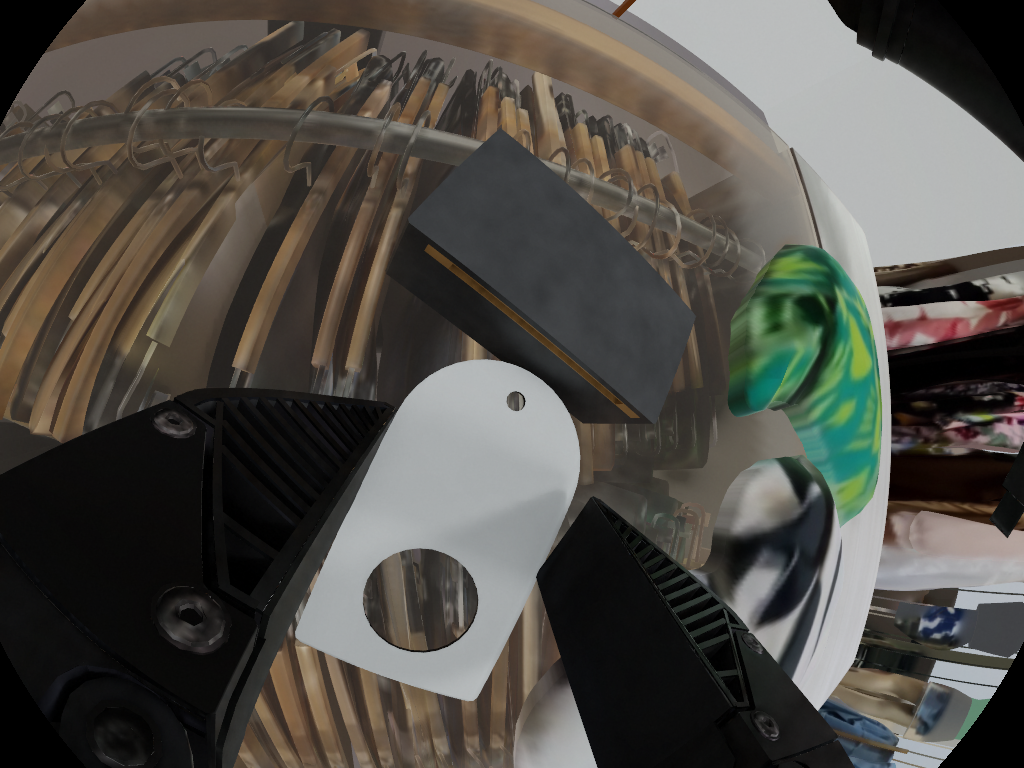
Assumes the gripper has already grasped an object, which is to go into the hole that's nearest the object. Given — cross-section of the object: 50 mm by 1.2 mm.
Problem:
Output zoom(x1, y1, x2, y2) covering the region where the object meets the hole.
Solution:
zoom(140, 198, 710, 768)
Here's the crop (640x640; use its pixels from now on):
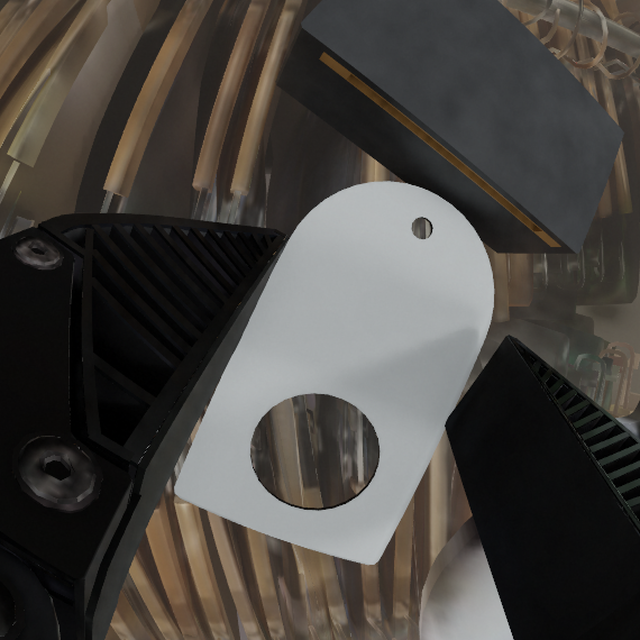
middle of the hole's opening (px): (452, 159)
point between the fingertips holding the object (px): (372, 335)

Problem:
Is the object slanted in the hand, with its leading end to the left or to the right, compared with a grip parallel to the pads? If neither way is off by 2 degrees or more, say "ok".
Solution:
ok
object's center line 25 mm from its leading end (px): (391, 293)

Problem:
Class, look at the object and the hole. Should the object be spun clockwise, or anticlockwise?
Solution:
clockwise

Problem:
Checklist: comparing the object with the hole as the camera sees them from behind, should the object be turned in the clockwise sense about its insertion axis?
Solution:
Yes
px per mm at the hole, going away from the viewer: 2.2

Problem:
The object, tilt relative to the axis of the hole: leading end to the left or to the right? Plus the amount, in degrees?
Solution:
5 degrees left

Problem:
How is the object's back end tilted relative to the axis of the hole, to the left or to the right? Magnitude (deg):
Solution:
5 degrees right
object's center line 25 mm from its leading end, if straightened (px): (382, 288)
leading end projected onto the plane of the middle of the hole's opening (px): (439, 190)
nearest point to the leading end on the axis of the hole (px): (449, 165)
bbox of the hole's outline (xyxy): [346, 73, 542, 231]
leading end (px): (436, 195)

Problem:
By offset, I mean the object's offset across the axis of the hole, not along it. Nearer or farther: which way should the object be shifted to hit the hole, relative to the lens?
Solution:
Nearer
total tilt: 5 degrees
